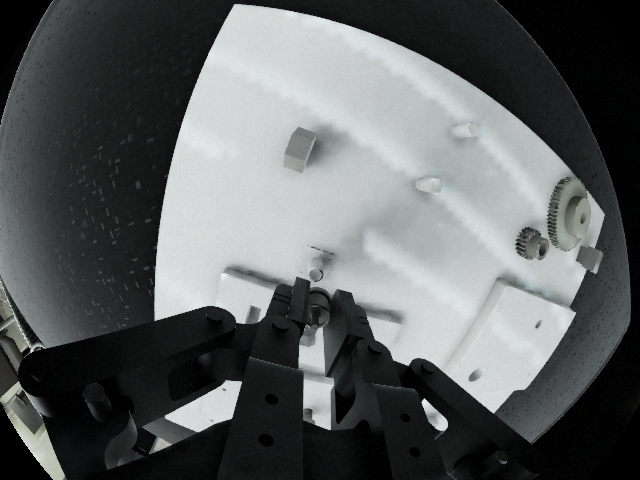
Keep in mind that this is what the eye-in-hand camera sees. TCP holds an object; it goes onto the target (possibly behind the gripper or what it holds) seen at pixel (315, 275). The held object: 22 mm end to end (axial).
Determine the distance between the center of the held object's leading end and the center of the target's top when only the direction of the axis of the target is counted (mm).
8.8 mm
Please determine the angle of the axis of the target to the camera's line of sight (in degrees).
24°
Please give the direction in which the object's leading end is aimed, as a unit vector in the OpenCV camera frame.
[0.01, -0.32, 0.95]
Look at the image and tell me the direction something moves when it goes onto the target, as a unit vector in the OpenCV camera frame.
[-0.02, -0.27, 0.96]
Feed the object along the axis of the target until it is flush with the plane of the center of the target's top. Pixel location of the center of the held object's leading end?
(316, 291)
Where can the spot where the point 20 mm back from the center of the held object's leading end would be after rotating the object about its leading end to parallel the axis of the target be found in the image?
(316, 322)
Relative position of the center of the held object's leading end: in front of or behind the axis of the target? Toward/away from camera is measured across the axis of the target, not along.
Behind
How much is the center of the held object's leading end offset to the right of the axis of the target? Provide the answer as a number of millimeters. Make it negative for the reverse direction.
0.2
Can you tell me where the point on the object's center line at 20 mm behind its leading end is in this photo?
(314, 324)
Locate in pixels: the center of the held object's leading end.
(316, 299)
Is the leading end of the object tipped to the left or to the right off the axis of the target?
Right
